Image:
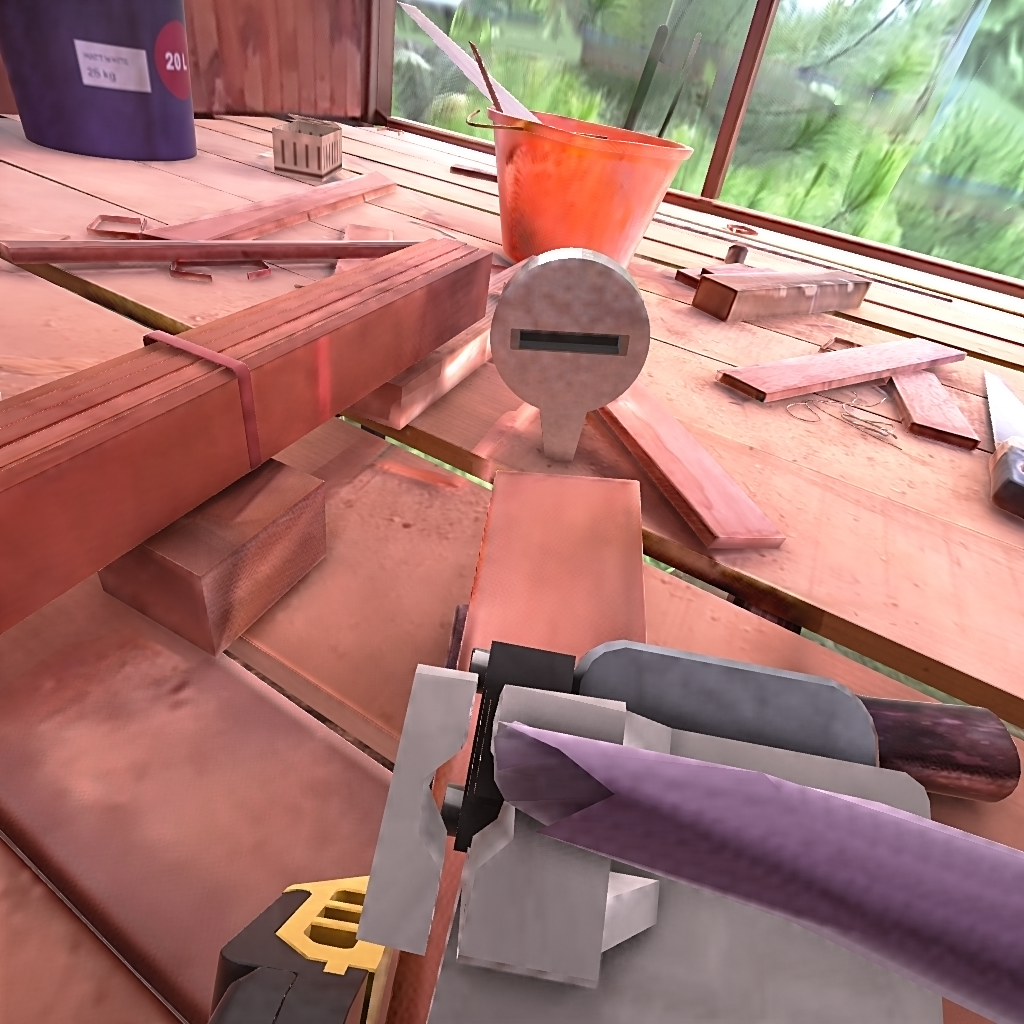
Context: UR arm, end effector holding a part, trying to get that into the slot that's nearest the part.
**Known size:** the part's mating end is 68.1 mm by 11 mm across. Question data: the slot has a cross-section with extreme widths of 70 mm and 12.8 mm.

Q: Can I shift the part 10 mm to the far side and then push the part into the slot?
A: No. That move goes the wrong way. Tilt the part's rear end 5.0° to the near side, pivoting on its leading end. Move the part 10 mm to the near side. Then guide it straight in.
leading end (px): (566, 483)
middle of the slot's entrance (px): (569, 342)
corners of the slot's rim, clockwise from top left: (518, 330), (621, 336), (619, 354), (518, 348)
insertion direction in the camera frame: [0.08, -0.58, 0.81]
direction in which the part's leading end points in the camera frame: [0.10, -0.65, 0.75]
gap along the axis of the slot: 163 mm
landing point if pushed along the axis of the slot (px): (568, 356)
